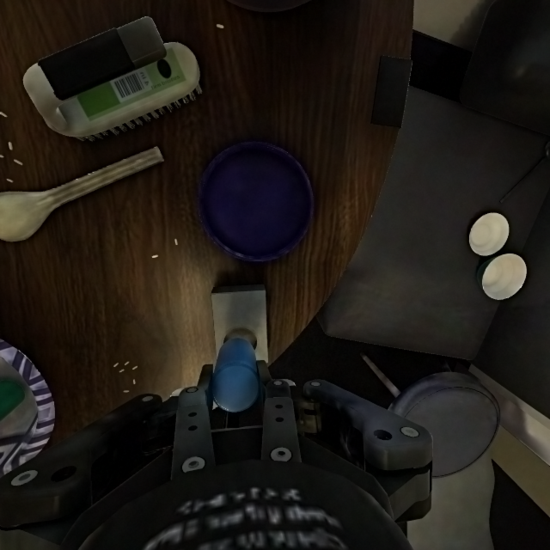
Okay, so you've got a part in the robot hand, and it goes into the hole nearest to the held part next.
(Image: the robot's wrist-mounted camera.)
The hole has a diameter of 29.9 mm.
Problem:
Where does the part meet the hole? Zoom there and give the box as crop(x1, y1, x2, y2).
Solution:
crop(190, 300, 350, 460)
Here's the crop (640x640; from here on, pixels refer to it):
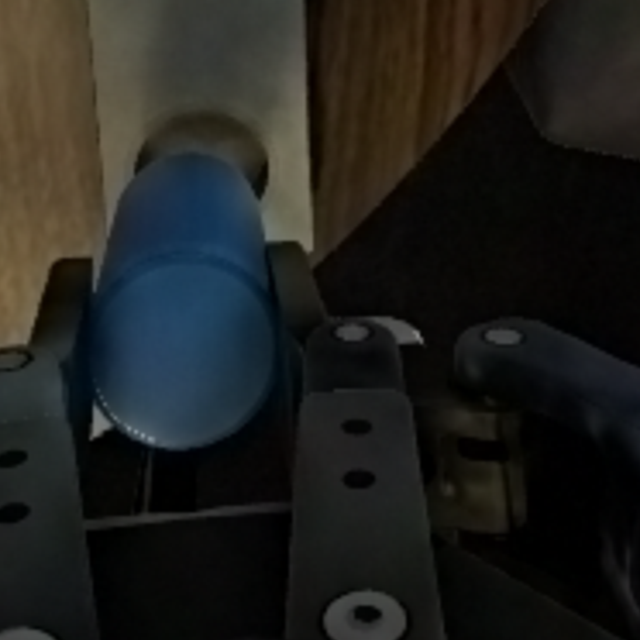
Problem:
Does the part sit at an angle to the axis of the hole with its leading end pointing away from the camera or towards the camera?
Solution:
away
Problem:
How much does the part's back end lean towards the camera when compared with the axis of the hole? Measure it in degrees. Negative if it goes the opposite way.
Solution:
+12
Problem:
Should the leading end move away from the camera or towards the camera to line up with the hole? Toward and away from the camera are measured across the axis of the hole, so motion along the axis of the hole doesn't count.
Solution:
away
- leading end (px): [187, 223]
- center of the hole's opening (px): [202, 172]
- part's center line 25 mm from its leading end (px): [186, 267]
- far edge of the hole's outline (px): [199, 232]
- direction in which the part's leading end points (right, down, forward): [-0.13, -0.02, 0.99]
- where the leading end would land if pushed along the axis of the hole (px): [190, 163]
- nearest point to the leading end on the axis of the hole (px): [200, 233]
